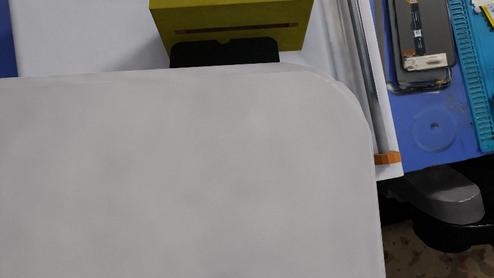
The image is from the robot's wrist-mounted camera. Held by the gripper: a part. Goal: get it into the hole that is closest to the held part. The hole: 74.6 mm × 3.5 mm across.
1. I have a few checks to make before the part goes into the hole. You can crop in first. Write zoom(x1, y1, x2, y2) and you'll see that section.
zoom(140, 0, 360, 220)
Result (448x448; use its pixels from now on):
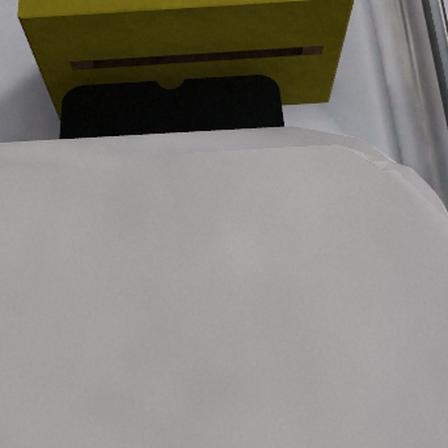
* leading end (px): (170, 81)
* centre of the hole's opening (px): (197, 57)
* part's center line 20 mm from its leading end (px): (172, 128)
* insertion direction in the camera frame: [-0.07, -0.92, 0.39]
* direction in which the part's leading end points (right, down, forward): [-0.06, -0.91, 0.41]
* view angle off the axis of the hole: 45 degrees
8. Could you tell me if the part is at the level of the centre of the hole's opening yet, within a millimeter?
no
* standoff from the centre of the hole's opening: 12.6 mm
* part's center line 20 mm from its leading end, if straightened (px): (173, 129)
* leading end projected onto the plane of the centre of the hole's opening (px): (168, 53)
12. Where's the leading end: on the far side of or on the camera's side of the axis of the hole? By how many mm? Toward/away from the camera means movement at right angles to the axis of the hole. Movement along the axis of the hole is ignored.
camera's side, 2.8 mm
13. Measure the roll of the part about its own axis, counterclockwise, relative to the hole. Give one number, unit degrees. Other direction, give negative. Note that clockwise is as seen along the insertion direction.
1
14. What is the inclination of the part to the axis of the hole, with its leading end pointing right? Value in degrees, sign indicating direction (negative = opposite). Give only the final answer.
1
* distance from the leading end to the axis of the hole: 10.2 mm
